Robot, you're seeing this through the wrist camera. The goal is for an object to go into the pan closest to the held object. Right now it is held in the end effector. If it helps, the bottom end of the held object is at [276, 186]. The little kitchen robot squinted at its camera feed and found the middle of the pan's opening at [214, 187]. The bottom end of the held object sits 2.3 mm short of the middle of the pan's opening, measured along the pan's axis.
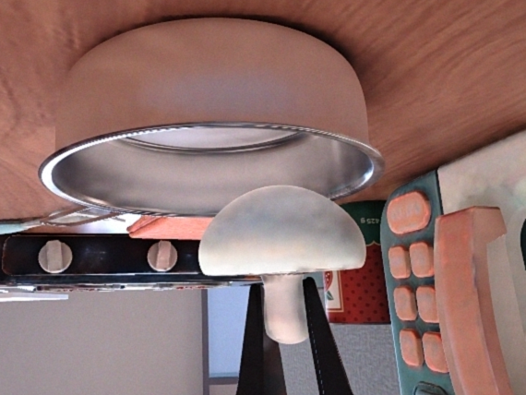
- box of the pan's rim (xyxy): [51, 130, 374, 216]
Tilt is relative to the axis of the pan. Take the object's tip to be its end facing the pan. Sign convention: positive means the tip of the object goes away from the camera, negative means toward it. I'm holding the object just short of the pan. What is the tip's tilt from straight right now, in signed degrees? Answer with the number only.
-5
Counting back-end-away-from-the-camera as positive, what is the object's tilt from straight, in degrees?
5 degrees
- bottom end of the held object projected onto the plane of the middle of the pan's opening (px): [275, 178]
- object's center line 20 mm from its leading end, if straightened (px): [280, 256]
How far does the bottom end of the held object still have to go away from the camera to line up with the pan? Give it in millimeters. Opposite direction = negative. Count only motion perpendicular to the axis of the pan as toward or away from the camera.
8
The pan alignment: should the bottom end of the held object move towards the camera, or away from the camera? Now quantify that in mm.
8 mm away
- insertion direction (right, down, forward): [-0.03, -0.96, 0.27]
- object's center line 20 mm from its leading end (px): [280, 257]
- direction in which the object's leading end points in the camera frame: [-0.05, -0.98, 0.18]
